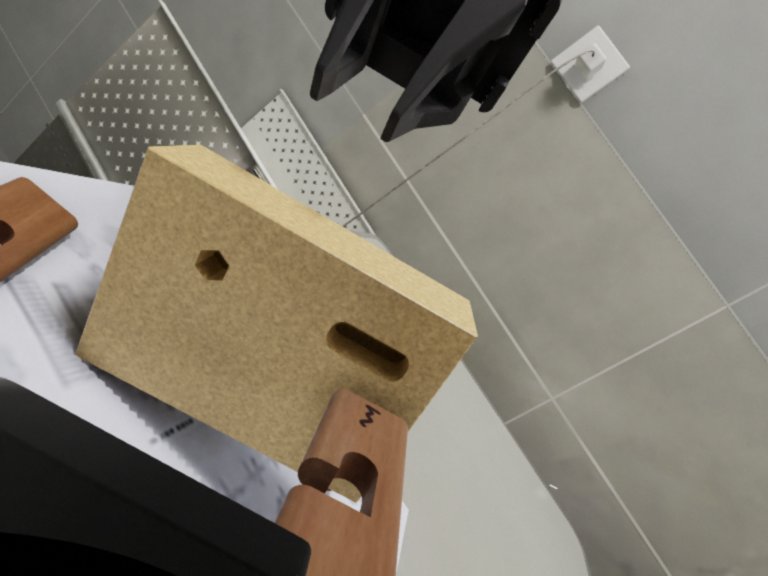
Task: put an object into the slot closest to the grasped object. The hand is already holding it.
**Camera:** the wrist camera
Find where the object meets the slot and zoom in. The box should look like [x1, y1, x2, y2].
[160, 136, 600, 576]
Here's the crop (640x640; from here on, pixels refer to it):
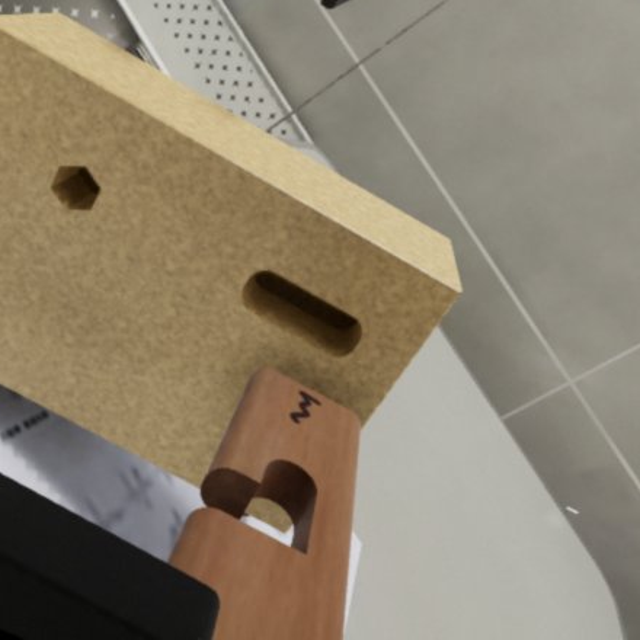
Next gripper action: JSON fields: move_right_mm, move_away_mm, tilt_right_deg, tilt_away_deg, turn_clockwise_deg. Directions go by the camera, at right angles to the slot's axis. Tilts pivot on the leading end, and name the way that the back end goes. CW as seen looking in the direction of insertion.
{"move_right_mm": -5.9, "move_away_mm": -16.2, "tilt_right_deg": 1, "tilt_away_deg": 6, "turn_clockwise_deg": 3}
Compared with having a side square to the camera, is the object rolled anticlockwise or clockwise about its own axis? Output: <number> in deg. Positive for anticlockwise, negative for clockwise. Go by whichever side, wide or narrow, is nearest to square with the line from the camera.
-14
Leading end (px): (303, 406)
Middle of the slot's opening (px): (301, 314)
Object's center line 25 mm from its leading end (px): (287, 469)
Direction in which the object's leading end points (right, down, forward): [0.10, -0.23, 0.97]
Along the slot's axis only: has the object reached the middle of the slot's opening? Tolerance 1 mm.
No
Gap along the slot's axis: 13.7 mm
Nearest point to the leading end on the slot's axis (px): (293, 342)
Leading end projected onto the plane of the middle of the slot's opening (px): (310, 375)
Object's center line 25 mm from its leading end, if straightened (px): (287, 480)
